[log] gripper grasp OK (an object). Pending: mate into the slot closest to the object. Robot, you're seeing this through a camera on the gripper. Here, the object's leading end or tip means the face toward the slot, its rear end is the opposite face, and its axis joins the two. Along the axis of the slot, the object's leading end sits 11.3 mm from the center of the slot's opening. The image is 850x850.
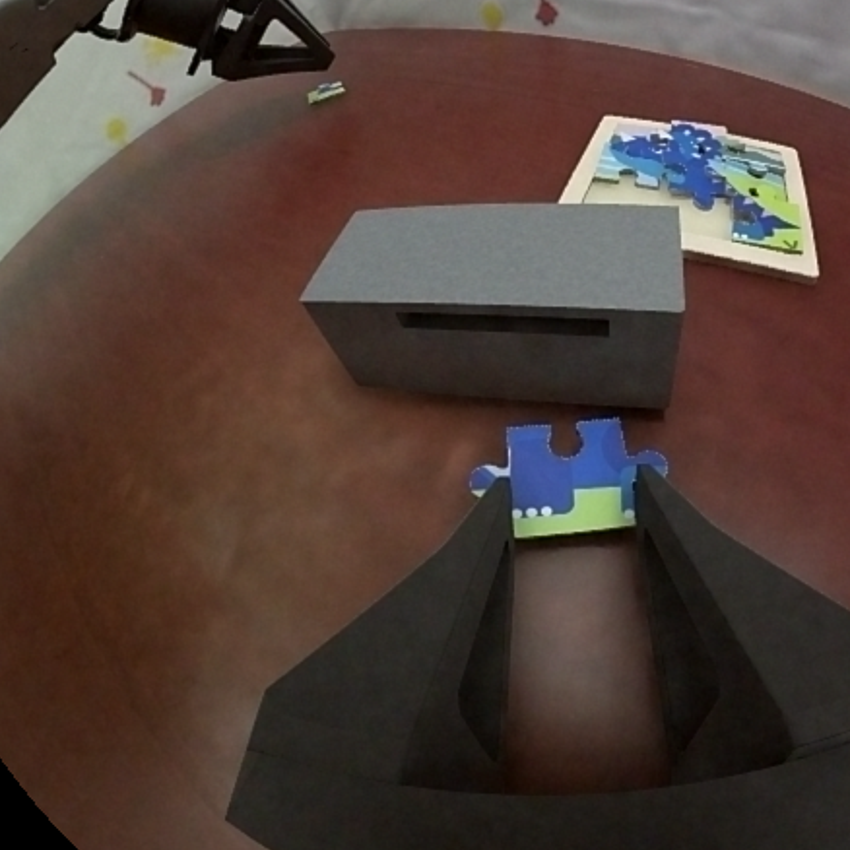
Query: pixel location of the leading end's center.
x=563, y=425
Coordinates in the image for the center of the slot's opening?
x=497, y=323
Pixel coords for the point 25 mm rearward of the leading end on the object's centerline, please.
x=575, y=516
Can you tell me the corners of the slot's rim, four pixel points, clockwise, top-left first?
x=394, y=311, x=609, y=319, x=609, y=337, x=402, y=328
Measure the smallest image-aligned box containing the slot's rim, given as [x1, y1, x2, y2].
[394, 311, 609, 337]
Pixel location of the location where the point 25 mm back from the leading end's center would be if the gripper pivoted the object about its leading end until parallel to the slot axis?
x=549, y=516
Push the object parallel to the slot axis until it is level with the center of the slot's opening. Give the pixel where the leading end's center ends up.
x=568, y=389
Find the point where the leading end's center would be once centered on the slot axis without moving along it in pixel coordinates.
x=486, y=361
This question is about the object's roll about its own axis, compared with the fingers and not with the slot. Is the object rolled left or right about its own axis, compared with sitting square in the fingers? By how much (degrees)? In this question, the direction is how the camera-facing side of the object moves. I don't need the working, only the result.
right, 2 degrees
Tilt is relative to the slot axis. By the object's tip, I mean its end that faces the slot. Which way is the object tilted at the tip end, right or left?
Left
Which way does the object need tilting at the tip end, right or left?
Right
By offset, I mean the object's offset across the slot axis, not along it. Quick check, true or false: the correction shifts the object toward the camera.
True
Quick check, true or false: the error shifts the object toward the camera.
False
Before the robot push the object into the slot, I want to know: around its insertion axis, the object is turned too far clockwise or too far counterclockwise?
Too far clockwise
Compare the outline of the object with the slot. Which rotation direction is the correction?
Counterclockwise
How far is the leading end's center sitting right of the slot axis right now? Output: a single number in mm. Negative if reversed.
21.2
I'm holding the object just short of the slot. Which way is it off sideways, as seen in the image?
Right.
